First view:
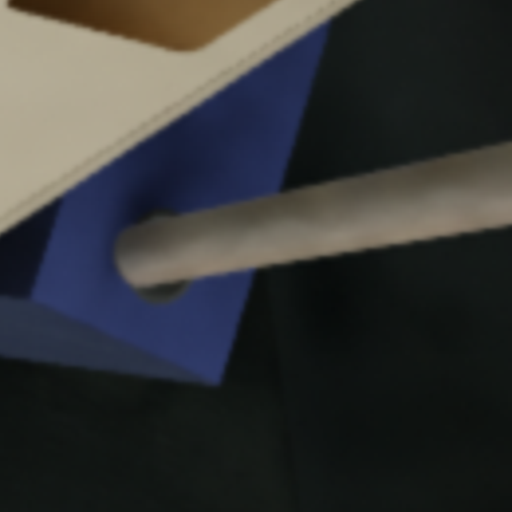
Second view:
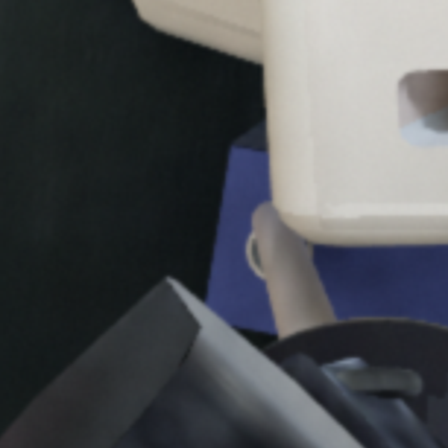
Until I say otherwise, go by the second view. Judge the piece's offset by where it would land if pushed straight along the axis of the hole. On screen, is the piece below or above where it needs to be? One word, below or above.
above
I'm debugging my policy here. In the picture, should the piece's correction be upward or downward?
Downward
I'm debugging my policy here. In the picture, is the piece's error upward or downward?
Upward
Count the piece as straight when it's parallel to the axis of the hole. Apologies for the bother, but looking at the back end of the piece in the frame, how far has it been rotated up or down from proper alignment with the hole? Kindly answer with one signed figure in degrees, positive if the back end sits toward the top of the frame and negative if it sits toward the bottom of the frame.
-4°
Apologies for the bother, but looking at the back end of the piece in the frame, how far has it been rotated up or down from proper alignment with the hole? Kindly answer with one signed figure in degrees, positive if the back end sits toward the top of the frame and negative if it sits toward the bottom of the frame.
-4°
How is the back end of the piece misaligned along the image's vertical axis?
Tilted down
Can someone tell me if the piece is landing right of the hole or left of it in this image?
It's landing left of it.
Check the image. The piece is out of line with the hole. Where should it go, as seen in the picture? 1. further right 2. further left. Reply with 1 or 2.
1
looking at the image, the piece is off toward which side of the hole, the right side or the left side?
the left side
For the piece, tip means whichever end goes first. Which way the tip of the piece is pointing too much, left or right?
It points too much to the left.
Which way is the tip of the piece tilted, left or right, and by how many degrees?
Left, 12 degrees
